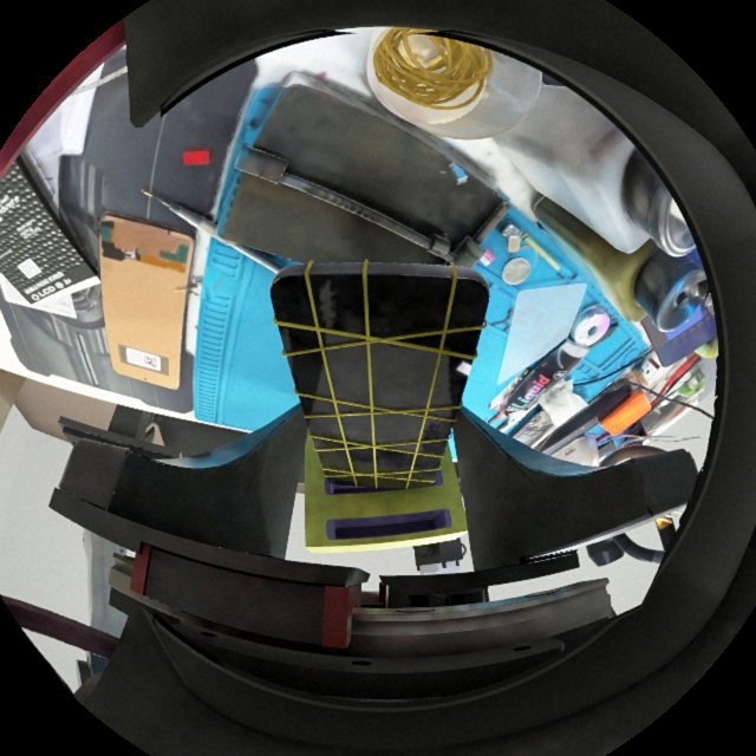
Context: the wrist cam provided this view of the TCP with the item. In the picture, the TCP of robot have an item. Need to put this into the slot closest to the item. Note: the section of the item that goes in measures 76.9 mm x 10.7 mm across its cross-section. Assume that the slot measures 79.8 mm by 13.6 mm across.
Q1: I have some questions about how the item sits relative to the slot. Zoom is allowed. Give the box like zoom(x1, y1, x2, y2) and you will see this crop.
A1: zoom(190, 190, 560, 560)
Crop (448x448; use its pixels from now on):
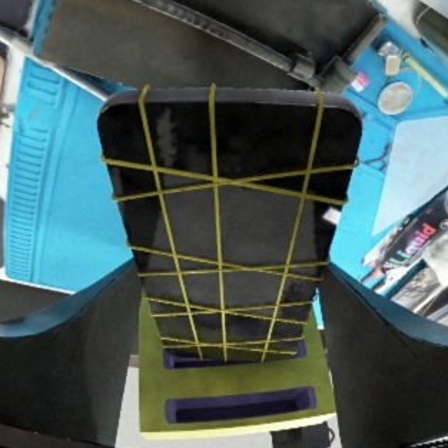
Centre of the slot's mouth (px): (236,353)
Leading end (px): (230,354)
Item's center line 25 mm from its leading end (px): (229,336)
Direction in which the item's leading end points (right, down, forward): [0.01, 0.68, 0.73]
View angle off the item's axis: 23°
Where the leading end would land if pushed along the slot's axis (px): (229,356)
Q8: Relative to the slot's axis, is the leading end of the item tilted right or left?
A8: Right
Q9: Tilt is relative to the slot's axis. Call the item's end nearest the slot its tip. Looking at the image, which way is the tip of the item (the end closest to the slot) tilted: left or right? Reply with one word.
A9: right
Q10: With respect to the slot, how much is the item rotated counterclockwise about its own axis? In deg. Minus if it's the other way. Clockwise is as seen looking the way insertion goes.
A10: -9
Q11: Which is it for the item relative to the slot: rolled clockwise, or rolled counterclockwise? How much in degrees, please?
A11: 9° clockwise
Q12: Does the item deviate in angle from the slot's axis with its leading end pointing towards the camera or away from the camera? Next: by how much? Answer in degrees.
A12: 2° towards
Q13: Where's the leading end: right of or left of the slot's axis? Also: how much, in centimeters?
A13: 0.3 cm left
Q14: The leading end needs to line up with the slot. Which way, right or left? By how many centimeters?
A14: 0.3 cm right
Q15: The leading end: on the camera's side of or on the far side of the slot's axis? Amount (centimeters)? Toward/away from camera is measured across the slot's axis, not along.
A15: 0.3 cm to the camera's side
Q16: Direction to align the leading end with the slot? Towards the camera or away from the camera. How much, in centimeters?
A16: 0.3 cm away
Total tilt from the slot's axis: 5°
